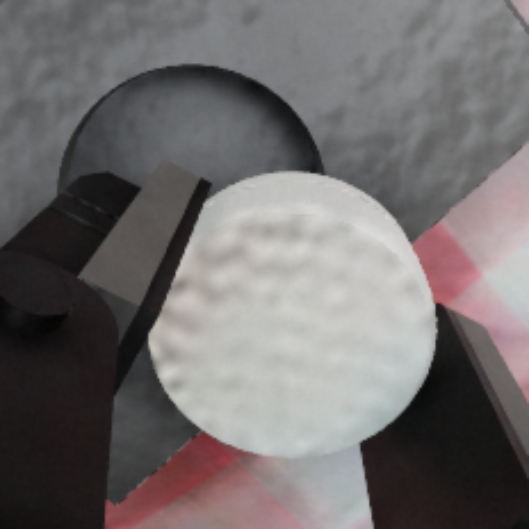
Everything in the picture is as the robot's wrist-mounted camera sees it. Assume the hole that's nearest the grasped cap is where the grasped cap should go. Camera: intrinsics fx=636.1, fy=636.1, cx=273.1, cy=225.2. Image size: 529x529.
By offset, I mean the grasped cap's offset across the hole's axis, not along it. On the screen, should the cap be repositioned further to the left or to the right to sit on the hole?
It should be repositioned further to the left.
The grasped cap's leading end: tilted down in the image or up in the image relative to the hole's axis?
up
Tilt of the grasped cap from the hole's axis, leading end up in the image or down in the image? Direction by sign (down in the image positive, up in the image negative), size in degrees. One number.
-7.0
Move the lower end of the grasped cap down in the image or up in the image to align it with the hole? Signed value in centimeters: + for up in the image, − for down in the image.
+1.14
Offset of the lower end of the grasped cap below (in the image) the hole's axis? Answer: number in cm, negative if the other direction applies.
+1.14
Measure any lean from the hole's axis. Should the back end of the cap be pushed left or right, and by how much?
Right, 6.8°
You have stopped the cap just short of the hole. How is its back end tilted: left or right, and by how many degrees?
Left, 6.8°
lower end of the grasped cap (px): (290, 294)
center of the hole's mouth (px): (195, 202)
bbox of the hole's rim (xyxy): [57, 64, 327, 327]
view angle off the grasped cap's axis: 26.3 degrees
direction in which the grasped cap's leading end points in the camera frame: [0.01, -0.34, 0.94]
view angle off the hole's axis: 11.0 degrees
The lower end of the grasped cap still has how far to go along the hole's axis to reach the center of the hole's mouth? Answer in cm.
Can't tell exactly from nearly end-on: about 0.70 to 1.80 cm. A side view would settle it.
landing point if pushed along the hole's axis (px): (281, 272)
